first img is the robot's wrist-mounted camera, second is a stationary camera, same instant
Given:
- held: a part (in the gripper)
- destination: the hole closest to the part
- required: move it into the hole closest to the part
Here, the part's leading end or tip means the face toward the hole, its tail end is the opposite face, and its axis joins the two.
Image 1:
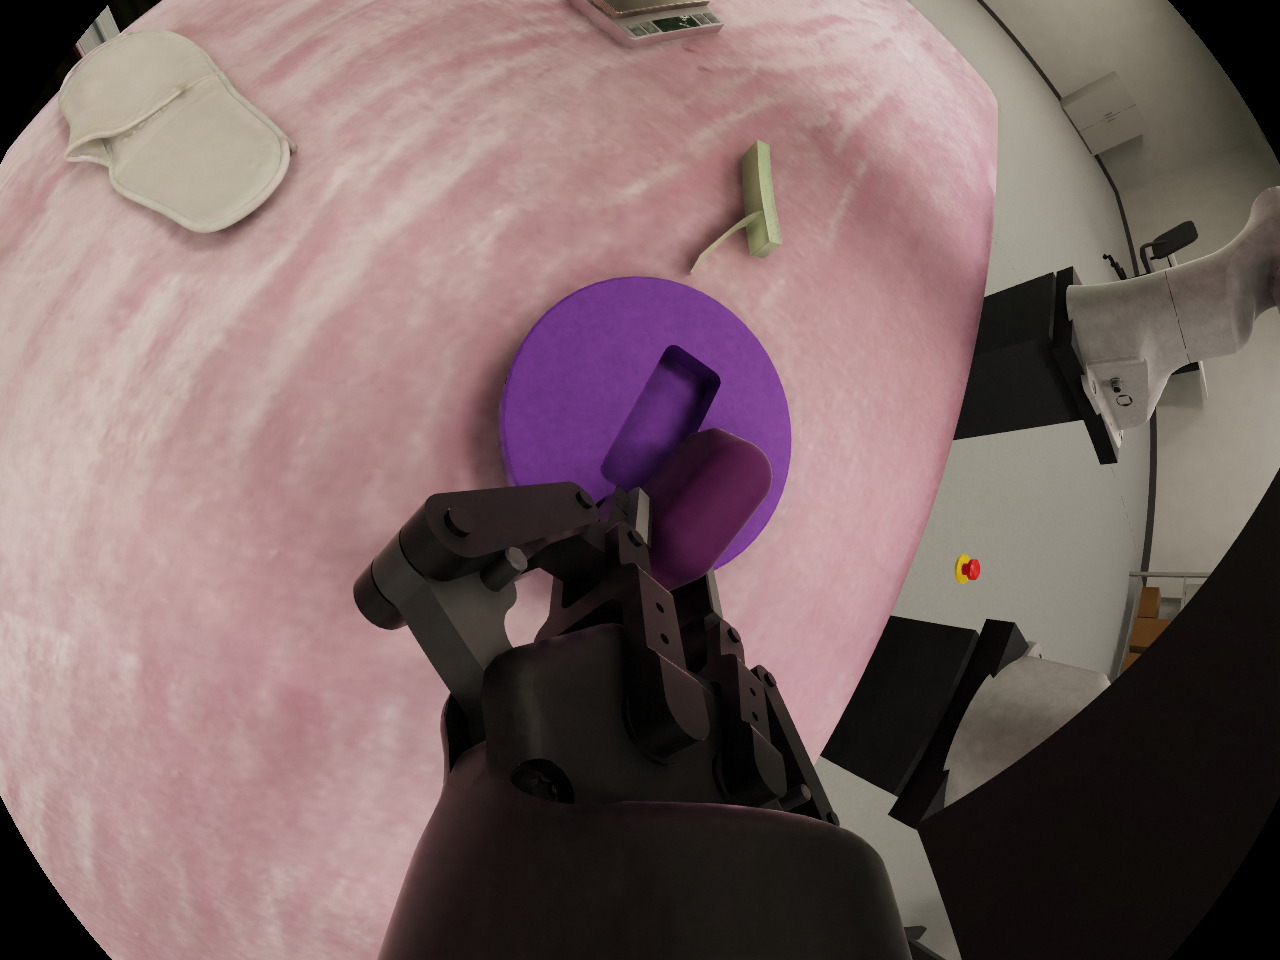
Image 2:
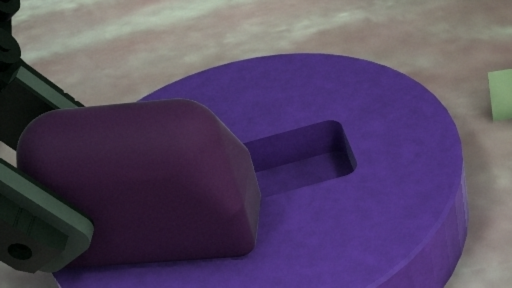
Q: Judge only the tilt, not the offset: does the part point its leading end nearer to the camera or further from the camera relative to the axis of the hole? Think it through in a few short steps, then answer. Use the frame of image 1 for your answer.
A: Leading end at (667, 509)
30 mm back along its center line: (708, 508)
If it were straight, that would be at (703, 507)
The difference has a component of 4.1 px further from the camera
At about 2.62 px/mm, that's 4.1 / 2.62 = 1.6 mm
Its tail end leans asin(1.6 / 30) = 3° that way, so its leading end points nearer to the camera
Answer: nearer
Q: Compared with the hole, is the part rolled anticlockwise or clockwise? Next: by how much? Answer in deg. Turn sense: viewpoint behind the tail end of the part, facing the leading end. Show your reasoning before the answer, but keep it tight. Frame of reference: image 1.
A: Across its leading end, its midline runs from (615, 570) to (714, 453)
Matched to the hole, that would run from (630, 582) to (700, 440)
So it's rolled about 14° clockwise
Answer: clockwise, 14 degrees
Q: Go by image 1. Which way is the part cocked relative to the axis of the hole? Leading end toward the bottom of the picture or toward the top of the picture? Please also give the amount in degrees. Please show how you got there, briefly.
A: Leading end at (667, 509)
30 mm back along its center line: (708, 508)
If it were straight, that would be at (703, 507)
The difference has a component of 2.2 px toward the bottom of the picture
At about 2.95 px/mm, that's 2.2 / 2.95 = 0.7 mm
Its tail end leans asin(0.7 / 30) = 1° that way, so its leading end points toward the top of the picture
Answer: up, 1 degree
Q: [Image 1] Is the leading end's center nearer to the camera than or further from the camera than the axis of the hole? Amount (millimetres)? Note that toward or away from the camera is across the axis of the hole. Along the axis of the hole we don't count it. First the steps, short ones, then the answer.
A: Image 1: leading end at (667, 509), hole at (664, 422)
Image 2: leading end at (150, 228), hole at (246, 171)
Let g be the gap along the axis, d the offset away from image 1's camera, and s the offset downward in image 1
s ≈ 33.8 mm
In image 1 it looks -12.5 mm out along the axis: 0.44 g + 0.88 d - 0.18 s = -12.5
In image 2 it looks -8.1 mm out along the axis: 0.79 g - 0.46 d - 0.41 s = -8.1
Solving: g = 2.4 mm, d = -8.5 mm
Answer: nearer, 8.5 mm
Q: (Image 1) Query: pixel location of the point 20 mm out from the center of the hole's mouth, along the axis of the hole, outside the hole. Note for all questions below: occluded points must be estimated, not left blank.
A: (686, 412)
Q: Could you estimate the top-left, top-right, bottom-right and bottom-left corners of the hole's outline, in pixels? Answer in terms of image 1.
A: (670, 340), (723, 378), (657, 510), (596, 473)
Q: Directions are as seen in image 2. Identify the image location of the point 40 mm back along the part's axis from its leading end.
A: (110, 123)
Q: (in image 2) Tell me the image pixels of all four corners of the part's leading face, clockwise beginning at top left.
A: (58, 203), (263, 186), (254, 257), (35, 272)
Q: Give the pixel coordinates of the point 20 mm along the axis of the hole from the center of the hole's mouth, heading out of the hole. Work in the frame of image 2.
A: (230, 119)
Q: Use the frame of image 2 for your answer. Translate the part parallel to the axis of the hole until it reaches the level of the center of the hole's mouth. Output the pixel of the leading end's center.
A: (153, 234)
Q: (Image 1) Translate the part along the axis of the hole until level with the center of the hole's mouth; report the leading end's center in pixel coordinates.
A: (665, 509)
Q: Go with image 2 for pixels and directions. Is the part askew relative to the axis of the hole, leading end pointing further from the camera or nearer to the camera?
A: further
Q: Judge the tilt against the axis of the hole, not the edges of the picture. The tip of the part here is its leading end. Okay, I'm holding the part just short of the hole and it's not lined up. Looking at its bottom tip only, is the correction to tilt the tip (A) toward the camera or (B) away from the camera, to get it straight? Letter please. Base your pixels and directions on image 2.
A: A
